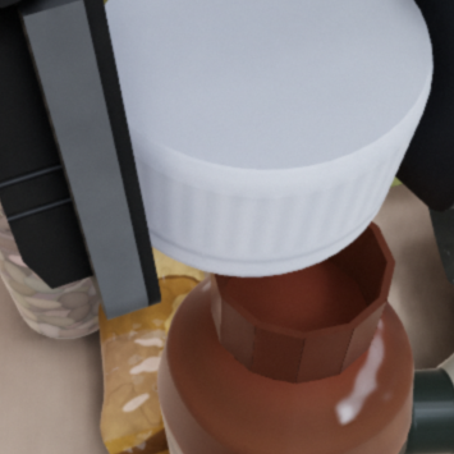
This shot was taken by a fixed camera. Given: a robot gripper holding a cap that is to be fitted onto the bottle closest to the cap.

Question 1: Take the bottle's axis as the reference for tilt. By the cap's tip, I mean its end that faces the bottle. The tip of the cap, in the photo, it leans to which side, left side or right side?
left
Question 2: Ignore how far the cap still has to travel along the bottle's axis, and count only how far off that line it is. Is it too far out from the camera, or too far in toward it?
Too far in toward the camera, 9.1 mm.
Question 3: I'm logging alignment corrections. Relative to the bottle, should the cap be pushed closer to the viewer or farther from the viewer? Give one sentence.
It should be pushed farther from the viewer.
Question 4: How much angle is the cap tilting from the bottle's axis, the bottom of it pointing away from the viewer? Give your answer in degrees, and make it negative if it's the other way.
5
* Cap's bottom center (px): (243, 160)
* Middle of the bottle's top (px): (301, 260)
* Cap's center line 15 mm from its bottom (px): (254, 77)
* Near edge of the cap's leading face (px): (225, 280)
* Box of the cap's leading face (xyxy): [104, 58, 386, 282]
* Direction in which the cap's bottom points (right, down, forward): [0.04, 0.44, 0.90]
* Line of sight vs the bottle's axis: 37 deg
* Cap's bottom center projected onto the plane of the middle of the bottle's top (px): (237, 296)
